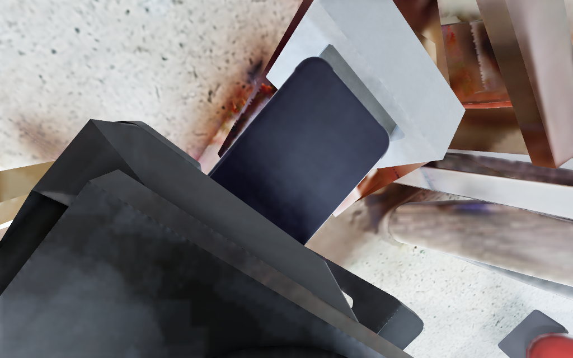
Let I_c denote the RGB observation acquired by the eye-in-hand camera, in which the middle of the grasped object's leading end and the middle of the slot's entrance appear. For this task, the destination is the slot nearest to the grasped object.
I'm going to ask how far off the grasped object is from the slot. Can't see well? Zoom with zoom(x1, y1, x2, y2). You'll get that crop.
zoom(170, 0, 470, 300)
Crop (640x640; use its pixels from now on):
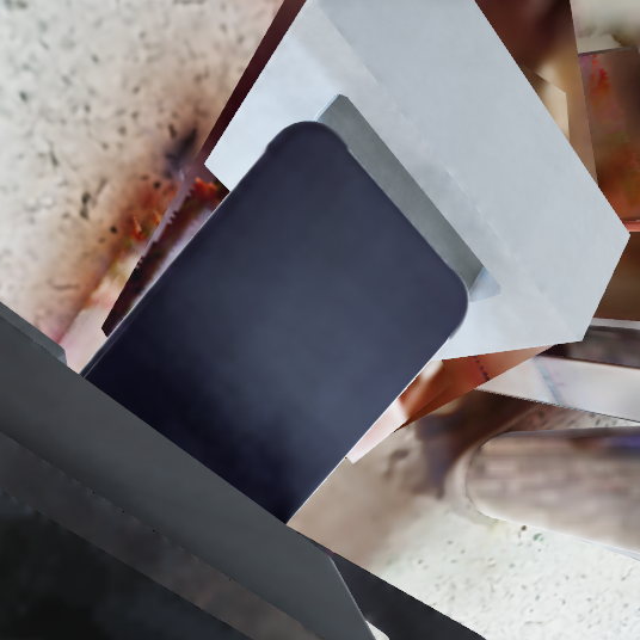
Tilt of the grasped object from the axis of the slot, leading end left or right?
right
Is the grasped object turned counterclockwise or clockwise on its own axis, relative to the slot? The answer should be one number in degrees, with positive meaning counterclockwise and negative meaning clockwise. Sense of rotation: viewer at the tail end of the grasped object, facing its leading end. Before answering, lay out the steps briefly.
Across its leading end, its midline runs from (321, 122) to (462, 286)
Matched to the slot, that would run from (320, 123) to (464, 286)
So it's rolled about 1° clockwise
Final answer: -1
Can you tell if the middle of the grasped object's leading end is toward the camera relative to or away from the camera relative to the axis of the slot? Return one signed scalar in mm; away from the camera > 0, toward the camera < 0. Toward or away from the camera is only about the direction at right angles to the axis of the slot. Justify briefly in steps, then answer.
Leading end at (397, 211), slot at (410, 210)
Gap along the axis ≈ 14.9 mm
Pushed straight in, it lands at (419, 179)
Its miss has a component of 30.6 px toward the camera
Scale that way ≈ 2.56 px/mm
Offset = 30.6 / 2.56 = 12.0 mm
Final answer: -12.0
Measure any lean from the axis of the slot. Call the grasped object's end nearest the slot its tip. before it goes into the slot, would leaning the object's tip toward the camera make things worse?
yes
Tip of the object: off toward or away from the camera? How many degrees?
Toward, 20°
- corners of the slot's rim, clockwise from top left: (340, 87), (506, 293), (463, 304), (308, 122)
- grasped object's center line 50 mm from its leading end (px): (288, 336)
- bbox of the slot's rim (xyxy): [308, 87, 506, 304]
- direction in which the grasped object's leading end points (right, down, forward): [0.65, -0.76, -0.04]
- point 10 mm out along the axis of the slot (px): (396, 230)
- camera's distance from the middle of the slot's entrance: 17.1 cm
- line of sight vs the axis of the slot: 45 degrees
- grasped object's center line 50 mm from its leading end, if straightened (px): (310, 332)
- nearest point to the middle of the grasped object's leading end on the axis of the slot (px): (389, 240)
